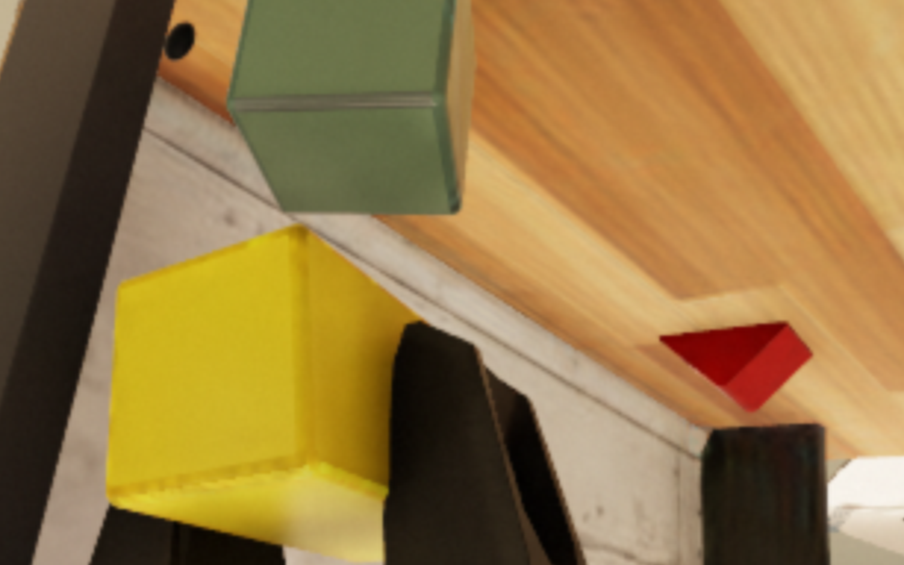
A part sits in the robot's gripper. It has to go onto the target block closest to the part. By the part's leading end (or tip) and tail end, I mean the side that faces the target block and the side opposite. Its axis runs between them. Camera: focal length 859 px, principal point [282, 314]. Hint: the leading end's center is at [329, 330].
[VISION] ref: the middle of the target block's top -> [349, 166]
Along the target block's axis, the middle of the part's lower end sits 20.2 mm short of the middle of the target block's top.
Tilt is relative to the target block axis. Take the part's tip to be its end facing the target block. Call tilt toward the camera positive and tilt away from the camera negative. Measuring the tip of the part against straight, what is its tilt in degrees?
-3°
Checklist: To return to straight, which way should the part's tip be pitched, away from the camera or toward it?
The tip should be pitched 3° toward the camera.
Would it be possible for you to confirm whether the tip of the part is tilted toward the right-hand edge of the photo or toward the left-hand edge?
It is tilted toward the left-hand edge.
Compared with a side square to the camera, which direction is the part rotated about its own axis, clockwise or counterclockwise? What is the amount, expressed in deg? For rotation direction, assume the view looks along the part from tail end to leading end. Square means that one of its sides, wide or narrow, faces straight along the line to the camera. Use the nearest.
29 degrees counterclockwise
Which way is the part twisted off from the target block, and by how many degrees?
Counterclockwise, 19°
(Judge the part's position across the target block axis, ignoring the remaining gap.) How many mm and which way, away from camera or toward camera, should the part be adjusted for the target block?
12.3 mm toward the camera.
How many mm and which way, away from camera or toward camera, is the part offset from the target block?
12.3 mm away from the camera.
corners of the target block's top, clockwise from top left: [219, 104], [446, 100], [460, 219], [276, 216]
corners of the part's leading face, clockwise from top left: [112, 278], [301, 214], [496, 370], [346, 401]
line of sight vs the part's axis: 67 degrees
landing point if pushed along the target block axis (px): [347, 208]
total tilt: 10 degrees
